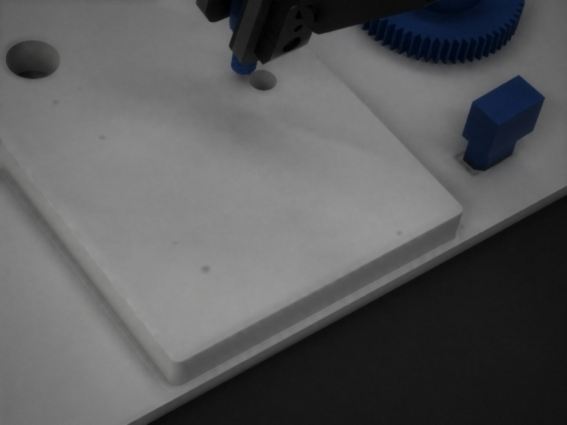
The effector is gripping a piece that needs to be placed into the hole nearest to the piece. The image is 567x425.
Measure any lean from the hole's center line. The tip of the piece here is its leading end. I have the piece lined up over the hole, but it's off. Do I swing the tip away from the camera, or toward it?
Toward the camera.
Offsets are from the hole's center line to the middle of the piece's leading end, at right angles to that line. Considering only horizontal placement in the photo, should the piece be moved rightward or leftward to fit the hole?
It should be moved rightward.
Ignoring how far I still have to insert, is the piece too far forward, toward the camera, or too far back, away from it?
It's too far back.
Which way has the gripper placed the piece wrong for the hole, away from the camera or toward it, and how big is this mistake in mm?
Away from the camera, 1.6 mm.
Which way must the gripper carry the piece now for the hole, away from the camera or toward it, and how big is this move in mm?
Toward the camera, 1.6 mm.
